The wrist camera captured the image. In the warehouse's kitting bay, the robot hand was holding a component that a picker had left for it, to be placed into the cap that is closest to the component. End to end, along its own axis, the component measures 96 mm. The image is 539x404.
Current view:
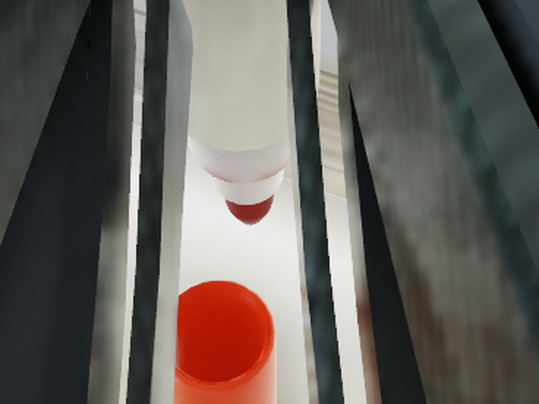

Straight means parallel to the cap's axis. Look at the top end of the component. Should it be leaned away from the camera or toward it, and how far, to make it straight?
Away from the camera, 3.2 degrees
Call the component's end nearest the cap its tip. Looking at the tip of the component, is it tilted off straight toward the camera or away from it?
Away
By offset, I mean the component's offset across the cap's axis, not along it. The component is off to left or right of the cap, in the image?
Right
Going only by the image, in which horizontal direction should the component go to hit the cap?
Leftward
